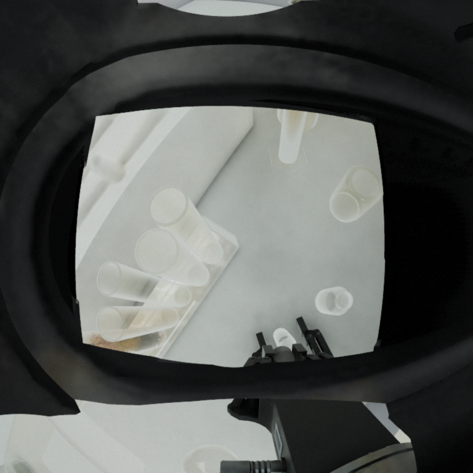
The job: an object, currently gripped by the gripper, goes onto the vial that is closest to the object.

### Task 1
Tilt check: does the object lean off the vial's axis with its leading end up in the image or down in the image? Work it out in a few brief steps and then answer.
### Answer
Leading end at [280, 355]
10 mm back along its center line: [283, 360]
If it were straight, that would be at [282, 358]
The difference has a component of 2.4 px down in the image
At about 1.09 px/mm, that's 2.4 / 1.09 = 2.2 mm
Its tail end leans asin(2.2 / 10) = 13° that way, so its leading end points up in the image
Answer: Up

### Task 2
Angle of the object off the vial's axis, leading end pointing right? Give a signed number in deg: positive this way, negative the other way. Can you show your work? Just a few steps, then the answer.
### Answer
Leading end at [280, 355]
10 mm back along its center line: [283, 360]
If it were straight, that would be at [282, 358]
The difference has a component of 1.2 px right
At about 1.17 px/mm, that's 1.2 / 1.17 = 1.0 mm
Its tail end leans asin(1.0 / 10) = 6° that way, so its leading end points left
Answer: -6

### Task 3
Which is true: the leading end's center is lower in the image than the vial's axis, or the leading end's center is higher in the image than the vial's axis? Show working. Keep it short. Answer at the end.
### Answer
Leading end at [280, 355], vial at [288, 346]
Gap along the axis ≈ 27.6 mm
Pushed straight on, it lands at [278, 349]
Its miss has a component of 2.2 px down in the image
Scale that way ≈ 0.94 px/mm
Offset = 2.2 / 0.94 = 2.3 mm
Answer: Lower

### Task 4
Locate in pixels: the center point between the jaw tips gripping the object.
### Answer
[281, 353]

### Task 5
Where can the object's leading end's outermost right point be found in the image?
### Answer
[292, 354]

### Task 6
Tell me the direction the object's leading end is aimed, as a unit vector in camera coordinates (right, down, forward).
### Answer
[-0.01, 0.05, 1.00]
